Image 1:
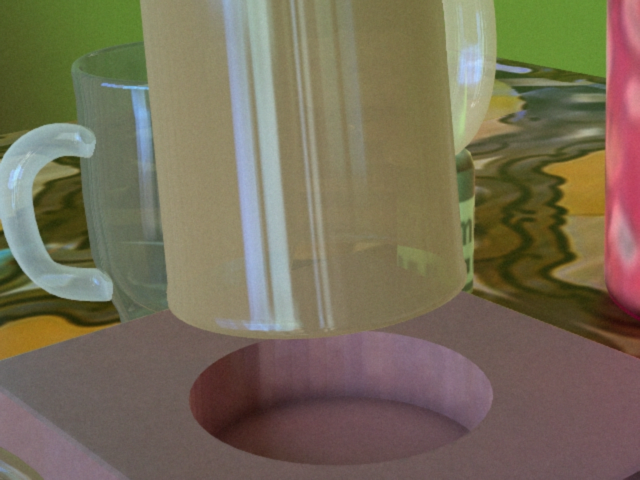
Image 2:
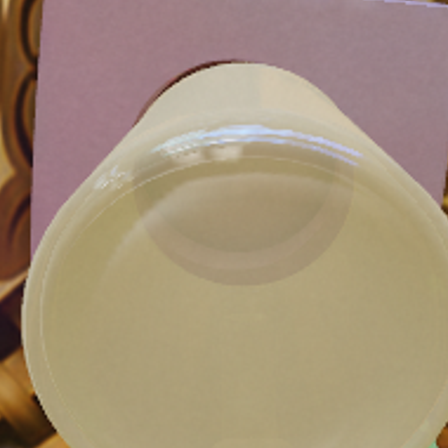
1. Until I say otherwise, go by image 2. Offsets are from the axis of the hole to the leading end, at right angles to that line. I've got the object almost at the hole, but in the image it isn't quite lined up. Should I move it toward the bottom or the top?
bottom
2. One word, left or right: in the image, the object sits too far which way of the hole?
right
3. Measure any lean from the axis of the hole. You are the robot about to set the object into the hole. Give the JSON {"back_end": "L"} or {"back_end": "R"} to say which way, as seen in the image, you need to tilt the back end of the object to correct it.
{"back_end": "L"}
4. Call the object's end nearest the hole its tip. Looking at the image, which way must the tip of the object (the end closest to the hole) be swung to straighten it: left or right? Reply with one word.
right
